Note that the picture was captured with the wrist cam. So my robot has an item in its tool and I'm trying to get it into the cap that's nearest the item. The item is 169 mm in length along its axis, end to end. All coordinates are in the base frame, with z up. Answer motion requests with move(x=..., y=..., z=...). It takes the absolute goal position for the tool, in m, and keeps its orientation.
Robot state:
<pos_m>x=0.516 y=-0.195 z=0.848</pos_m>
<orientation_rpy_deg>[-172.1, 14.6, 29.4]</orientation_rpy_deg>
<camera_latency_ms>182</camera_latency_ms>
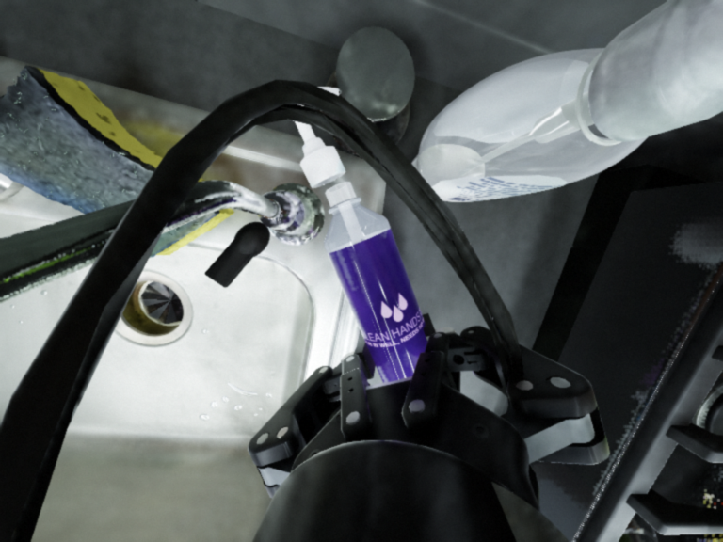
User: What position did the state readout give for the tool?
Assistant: x=0.516 y=-0.195 z=0.848

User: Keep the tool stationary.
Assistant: move(x=0.516, y=-0.195, z=0.848)
